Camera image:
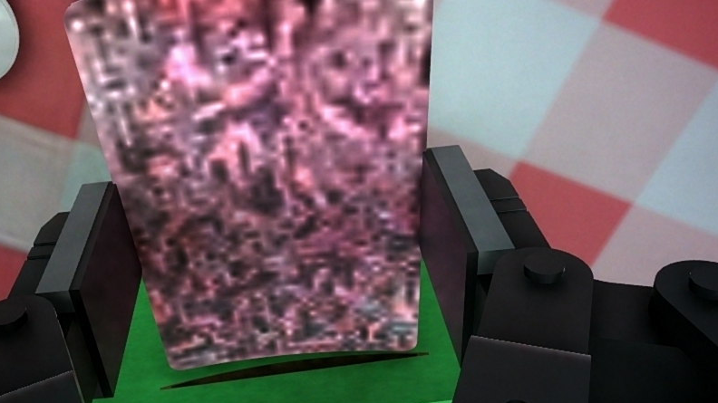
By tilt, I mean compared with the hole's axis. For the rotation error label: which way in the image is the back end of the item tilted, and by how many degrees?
Right, 2.4°

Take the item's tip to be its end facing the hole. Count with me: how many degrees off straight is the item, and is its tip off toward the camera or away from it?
12.7 degrees, away from the camera.
